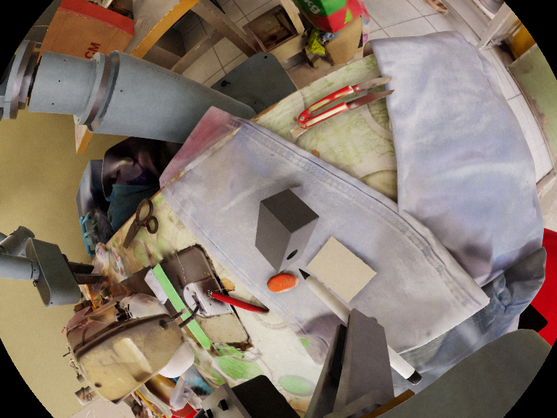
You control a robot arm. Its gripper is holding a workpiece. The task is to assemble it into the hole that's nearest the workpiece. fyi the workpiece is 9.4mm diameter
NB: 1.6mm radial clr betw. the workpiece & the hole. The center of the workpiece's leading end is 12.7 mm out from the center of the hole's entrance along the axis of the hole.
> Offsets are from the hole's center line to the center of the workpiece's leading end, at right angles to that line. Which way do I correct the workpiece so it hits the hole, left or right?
right
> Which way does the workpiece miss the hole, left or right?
left
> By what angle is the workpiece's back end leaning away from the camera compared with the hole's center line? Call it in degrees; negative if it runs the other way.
-8.4
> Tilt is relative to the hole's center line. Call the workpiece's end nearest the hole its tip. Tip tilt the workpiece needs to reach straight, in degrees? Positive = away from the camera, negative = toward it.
-8.4°
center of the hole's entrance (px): (292, 254)
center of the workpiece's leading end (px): (298, 268)
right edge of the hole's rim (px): (297, 249)
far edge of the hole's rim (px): (293, 256)
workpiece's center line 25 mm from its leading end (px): (319, 289)
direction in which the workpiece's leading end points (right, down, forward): [-0.61, -0.54, 0.58]
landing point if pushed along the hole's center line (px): (288, 257)
